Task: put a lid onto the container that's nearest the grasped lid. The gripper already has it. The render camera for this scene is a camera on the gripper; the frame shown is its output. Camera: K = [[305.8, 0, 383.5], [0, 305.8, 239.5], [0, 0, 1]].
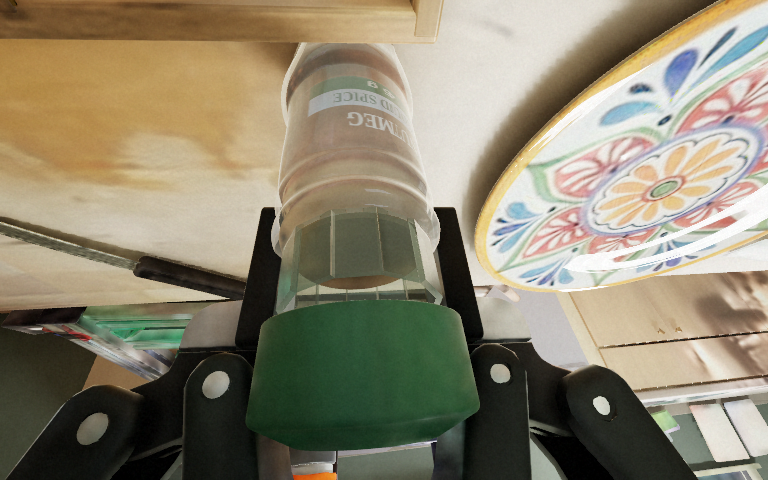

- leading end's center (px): (363, 327)
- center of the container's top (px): (361, 312)
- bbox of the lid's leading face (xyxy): [260, 298, 460, 344]
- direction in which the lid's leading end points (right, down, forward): [-0.06, -0.88, 0.46]
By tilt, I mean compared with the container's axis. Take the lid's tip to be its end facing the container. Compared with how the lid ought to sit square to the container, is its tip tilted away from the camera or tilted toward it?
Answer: Toward it
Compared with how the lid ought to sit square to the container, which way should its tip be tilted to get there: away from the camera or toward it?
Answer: Away from the camera
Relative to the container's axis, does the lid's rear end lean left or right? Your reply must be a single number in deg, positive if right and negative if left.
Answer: -1.4
